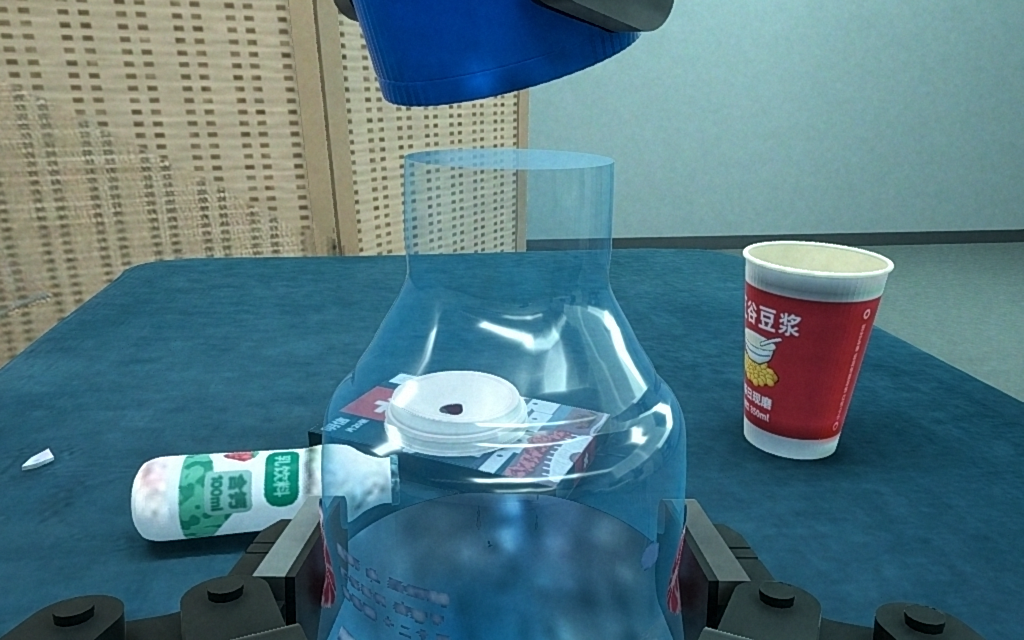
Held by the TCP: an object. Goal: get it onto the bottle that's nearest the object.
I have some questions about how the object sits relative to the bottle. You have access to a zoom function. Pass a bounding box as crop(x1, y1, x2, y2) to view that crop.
crop(310, 0, 680, 370)
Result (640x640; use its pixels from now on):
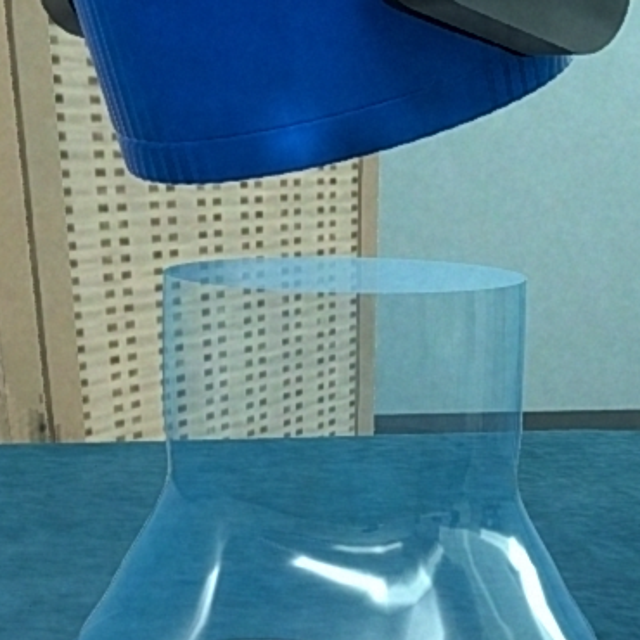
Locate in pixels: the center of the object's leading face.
[346, 105]
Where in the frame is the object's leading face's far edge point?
[336, 66]
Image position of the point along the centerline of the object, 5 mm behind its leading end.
[332, 47]
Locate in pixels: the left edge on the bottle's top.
[162, 268]
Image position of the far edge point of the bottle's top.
[345, 253]
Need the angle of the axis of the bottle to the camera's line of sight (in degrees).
84°
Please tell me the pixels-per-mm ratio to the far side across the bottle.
1.1
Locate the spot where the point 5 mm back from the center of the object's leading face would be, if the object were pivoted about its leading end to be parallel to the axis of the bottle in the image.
[347, 45]
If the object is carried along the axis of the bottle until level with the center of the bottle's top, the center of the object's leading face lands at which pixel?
[344, 271]
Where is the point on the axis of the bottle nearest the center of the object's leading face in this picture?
[347, 105]
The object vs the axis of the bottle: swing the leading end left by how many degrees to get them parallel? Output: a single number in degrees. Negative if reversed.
14
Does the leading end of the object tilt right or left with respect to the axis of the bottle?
Right
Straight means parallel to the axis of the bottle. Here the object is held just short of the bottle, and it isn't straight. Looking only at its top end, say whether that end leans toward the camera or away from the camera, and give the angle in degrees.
Toward the camera, 12°
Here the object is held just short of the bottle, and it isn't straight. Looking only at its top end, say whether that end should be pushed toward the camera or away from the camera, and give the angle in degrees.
Away from the camera, 12°
